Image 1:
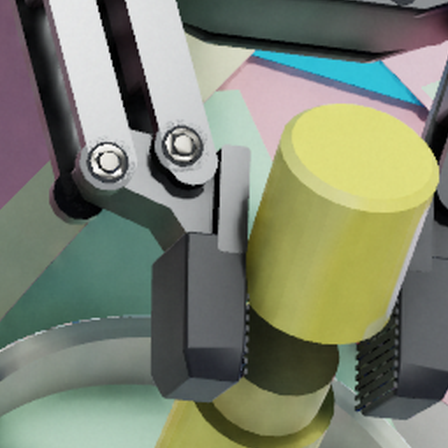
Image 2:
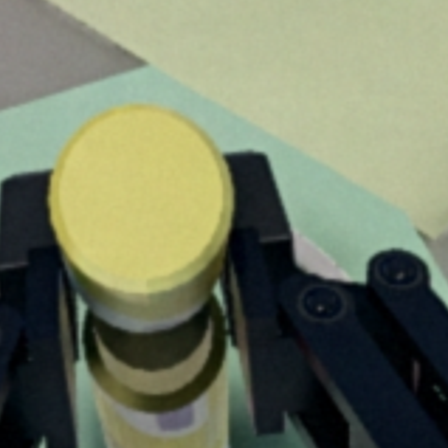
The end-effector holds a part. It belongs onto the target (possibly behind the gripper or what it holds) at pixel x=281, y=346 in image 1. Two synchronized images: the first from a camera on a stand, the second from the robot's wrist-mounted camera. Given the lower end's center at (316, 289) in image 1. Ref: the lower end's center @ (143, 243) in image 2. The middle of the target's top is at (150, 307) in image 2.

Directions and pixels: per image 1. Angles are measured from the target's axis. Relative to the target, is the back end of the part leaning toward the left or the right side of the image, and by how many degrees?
Toward the left side, 5 degrees

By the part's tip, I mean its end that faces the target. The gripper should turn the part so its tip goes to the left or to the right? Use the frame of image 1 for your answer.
So the tip goes to the left.

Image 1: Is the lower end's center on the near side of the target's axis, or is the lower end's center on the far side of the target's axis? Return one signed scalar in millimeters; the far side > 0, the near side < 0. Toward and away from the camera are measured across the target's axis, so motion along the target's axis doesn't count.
-2.0

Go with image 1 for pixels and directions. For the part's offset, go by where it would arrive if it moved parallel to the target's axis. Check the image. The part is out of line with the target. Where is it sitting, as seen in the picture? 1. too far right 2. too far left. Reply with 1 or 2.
1
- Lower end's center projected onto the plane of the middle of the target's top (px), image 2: (149, 290)
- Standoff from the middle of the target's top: 15.7 mm
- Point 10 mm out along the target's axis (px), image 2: (147, 278)
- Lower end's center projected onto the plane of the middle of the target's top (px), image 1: (282, 360)

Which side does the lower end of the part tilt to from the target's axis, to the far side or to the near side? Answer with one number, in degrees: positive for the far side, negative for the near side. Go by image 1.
-8

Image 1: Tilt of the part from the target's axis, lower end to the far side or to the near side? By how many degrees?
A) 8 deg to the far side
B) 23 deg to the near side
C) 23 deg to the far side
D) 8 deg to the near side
D
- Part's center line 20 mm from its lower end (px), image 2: (141, 201)
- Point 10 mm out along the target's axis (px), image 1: (302, 302)
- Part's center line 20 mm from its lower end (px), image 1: (354, 174)

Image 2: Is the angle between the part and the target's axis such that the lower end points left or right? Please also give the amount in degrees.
Left, 1 deg
